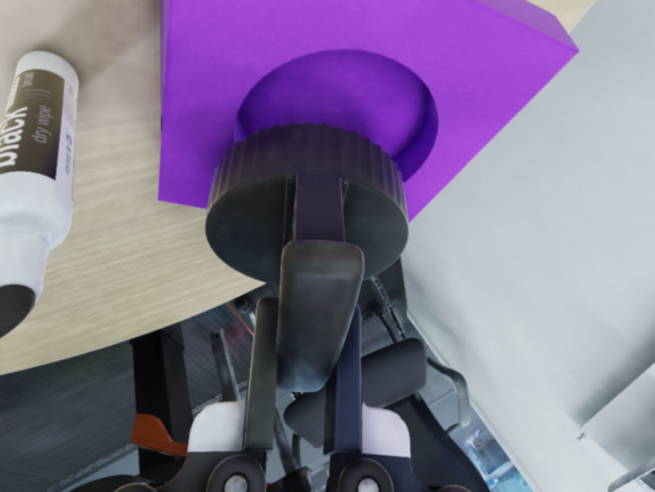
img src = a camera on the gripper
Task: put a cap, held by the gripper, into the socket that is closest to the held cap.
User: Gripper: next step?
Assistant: Tilt the cap's tail end 3° right, pivoting on its leading end. Shift the cap 11.3 mm right and 13.5 mm closer to the camera. Then guide it straight in.
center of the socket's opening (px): (336, 145)
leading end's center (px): (309, 197)
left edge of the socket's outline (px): (236, 152)
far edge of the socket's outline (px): (338, 206)
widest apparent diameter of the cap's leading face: 190 px
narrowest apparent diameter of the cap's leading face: 126 px
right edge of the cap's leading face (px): (402, 194)
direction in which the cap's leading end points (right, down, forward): [0.00, -0.84, 0.55]
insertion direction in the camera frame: [-0.06, -0.85, 0.52]
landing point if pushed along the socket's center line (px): (308, 173)
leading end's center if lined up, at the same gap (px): (339, 170)
